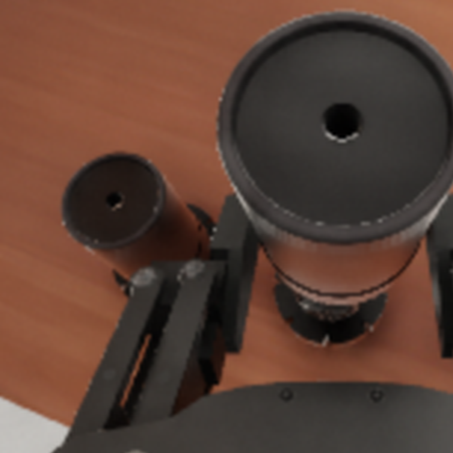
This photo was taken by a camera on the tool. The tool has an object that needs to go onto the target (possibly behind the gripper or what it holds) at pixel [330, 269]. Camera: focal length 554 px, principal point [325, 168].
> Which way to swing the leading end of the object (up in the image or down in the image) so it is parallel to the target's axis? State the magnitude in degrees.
Down, 5.4 degrees
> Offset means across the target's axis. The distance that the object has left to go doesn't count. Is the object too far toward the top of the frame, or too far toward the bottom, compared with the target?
Too far toward the bottom
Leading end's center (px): [339, 227]
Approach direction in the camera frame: [0.02, 0.42, 0.91]
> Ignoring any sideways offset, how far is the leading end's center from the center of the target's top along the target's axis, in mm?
Hard to tell from nearly end-on: roughly 73 to 99 mm. A look from the side would settle it.
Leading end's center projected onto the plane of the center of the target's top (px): [338, 293]
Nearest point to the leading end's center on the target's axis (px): [327, 192]
